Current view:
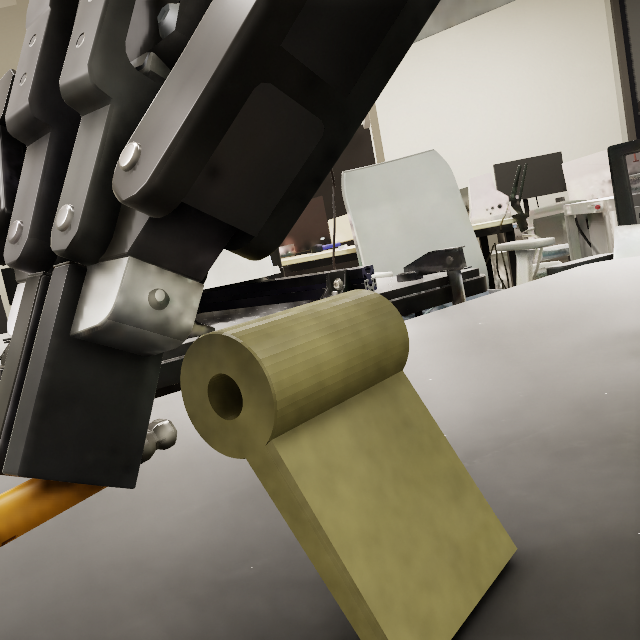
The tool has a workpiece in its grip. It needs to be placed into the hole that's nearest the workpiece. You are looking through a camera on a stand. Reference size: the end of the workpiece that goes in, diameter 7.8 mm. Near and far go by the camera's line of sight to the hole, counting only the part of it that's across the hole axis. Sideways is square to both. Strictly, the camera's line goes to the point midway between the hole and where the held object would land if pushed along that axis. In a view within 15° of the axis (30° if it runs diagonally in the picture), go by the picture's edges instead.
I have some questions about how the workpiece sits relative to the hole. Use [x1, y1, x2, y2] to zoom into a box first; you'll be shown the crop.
[130, 350, 260, 480]
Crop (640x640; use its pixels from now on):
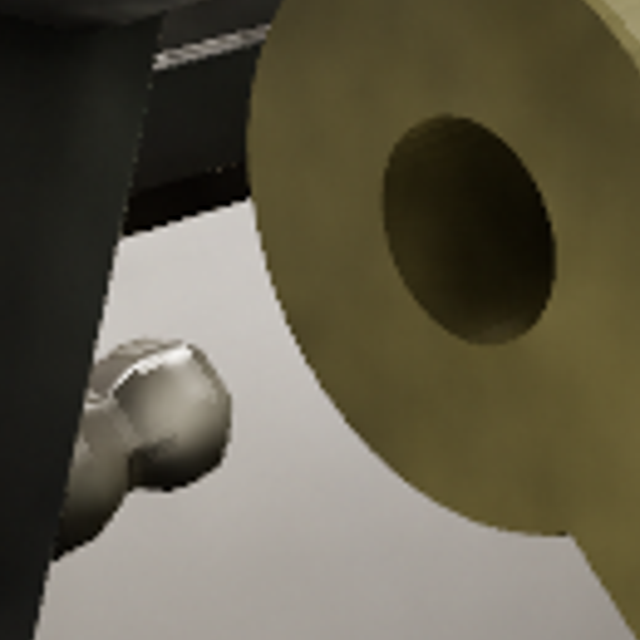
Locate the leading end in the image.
(198, 391)
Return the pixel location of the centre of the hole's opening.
(466, 231)
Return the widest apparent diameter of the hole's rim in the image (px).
239
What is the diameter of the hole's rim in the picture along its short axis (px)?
160
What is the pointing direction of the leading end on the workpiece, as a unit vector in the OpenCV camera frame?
[0.63, -0.30, 0.72]
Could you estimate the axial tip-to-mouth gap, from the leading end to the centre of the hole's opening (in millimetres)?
15.9
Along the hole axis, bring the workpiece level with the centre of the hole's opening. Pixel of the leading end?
(470, 274)
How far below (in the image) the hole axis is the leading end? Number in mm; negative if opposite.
1.9
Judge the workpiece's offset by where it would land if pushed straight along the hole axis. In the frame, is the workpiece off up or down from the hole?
down
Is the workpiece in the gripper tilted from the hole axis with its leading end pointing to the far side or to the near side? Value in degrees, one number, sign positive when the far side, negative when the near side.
-6
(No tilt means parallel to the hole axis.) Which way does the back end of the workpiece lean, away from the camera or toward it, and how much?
Away from the camera, 6 degrees.
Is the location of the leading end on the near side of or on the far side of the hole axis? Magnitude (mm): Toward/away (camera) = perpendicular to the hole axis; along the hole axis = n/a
0.9 mm to the far side
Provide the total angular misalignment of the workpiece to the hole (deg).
7
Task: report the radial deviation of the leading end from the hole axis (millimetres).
2.1
